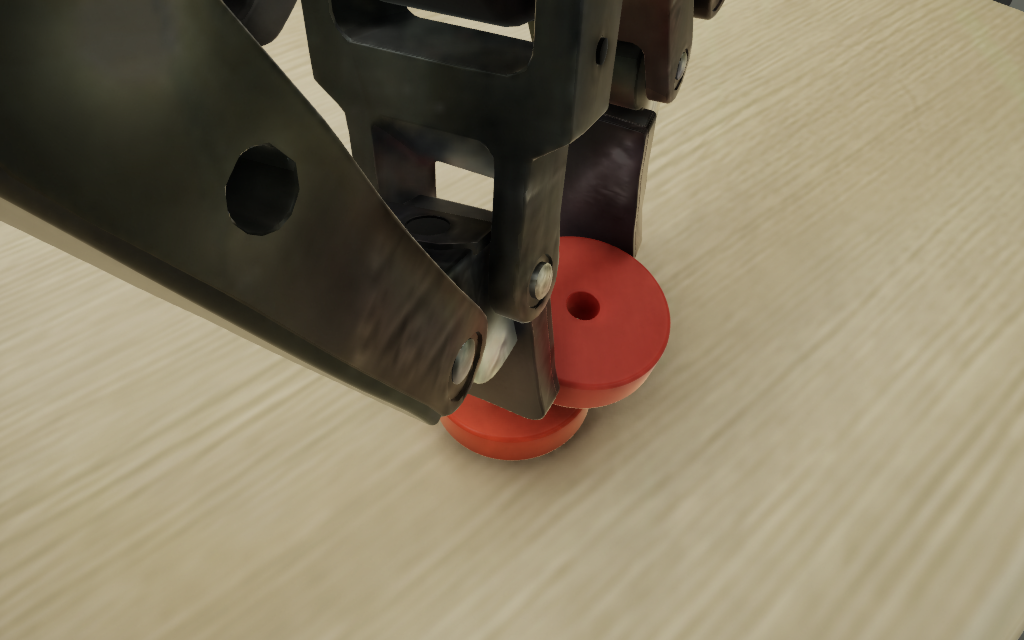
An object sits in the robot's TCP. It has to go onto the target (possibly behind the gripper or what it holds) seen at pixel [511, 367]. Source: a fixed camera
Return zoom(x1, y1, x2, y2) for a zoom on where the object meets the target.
zoom(330, 150, 780, 600)
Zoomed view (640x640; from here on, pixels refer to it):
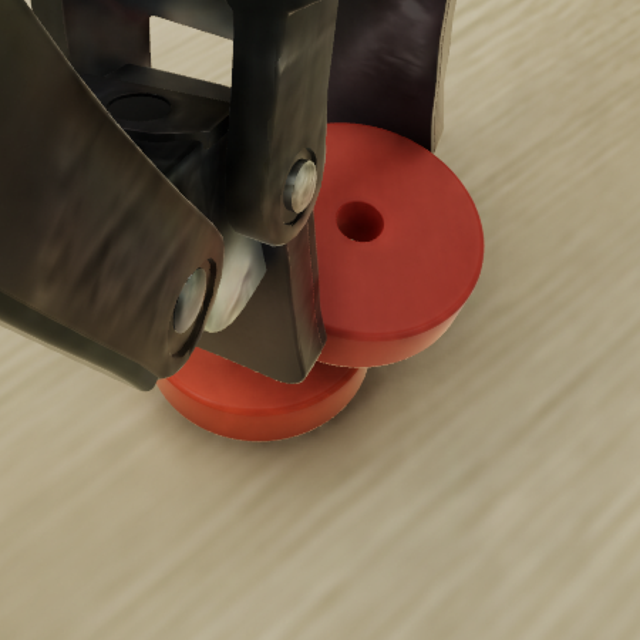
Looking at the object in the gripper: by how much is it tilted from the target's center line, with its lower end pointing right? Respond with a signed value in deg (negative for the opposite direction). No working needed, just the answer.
-8.4
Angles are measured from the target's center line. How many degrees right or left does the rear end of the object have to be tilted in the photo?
8.4° left.
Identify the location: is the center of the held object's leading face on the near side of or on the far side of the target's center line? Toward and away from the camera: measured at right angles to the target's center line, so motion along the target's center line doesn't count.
Far side
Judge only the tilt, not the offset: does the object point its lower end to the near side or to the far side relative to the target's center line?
Far side
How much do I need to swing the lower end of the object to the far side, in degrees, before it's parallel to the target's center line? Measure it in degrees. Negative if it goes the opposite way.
-5.6
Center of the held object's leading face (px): (345, 257)
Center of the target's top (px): (258, 308)
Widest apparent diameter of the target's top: 233 px
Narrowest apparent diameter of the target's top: 192 px
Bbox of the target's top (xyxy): [142, 220, 374, 412]
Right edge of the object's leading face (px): (464, 273)
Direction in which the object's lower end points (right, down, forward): [-0.13, 0.53, 0.84]
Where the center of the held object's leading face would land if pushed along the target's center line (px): (340, 297)
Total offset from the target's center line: 13 mm
